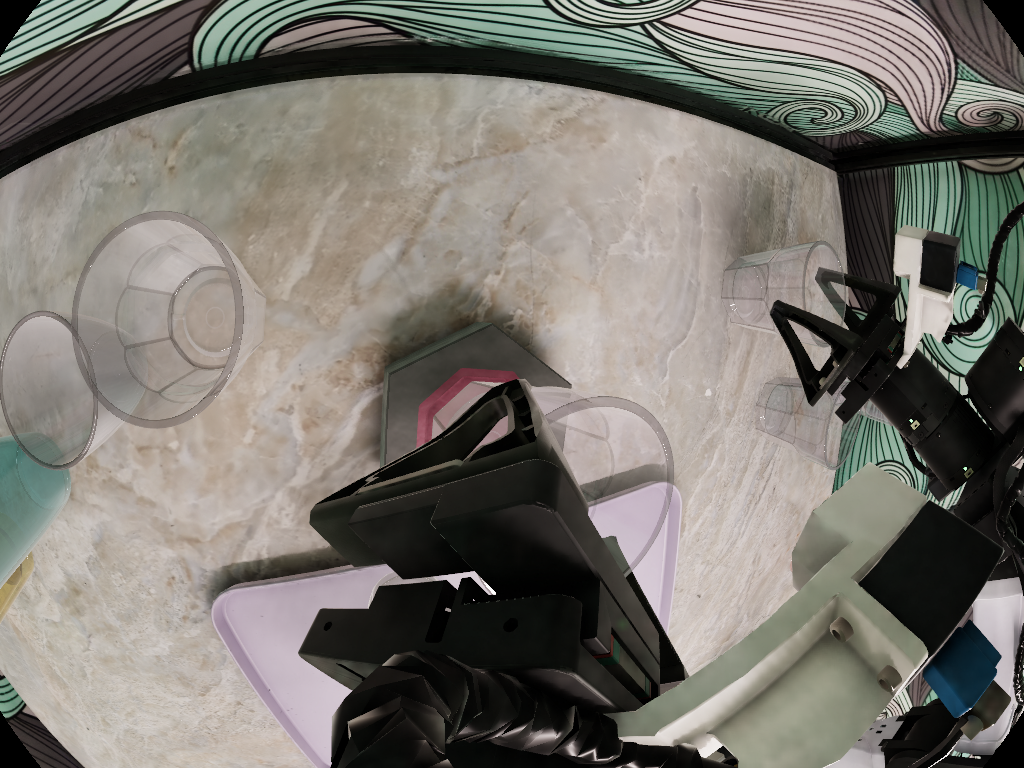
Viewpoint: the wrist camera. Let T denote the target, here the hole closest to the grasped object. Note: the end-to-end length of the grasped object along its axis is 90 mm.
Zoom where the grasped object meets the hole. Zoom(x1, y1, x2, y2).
zoom(370, 280, 610, 520)
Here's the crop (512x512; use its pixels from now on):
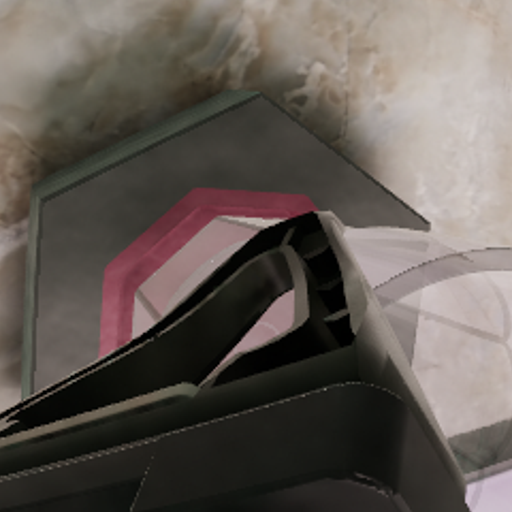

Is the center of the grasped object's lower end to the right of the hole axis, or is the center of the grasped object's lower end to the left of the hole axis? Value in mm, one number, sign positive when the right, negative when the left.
-2

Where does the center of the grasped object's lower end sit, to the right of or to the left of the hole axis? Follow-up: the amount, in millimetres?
2 mm left

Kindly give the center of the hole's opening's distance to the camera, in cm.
23.6 cm

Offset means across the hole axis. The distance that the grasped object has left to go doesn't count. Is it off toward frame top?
Yes

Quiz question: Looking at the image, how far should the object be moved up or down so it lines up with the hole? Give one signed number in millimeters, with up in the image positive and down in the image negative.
-2 mm

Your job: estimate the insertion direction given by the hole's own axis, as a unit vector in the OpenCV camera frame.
[-0.36, -0.16, 0.92]

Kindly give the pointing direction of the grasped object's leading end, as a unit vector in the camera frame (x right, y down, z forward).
[-0.42, -0.18, 0.89]

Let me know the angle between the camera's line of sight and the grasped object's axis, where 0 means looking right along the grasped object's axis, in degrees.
29

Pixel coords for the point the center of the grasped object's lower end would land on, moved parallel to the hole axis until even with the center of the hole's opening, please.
[230, 322]

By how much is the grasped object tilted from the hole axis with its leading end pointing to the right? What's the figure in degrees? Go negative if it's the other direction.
-4

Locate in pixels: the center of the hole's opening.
[238, 329]

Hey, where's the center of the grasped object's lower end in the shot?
[252, 341]
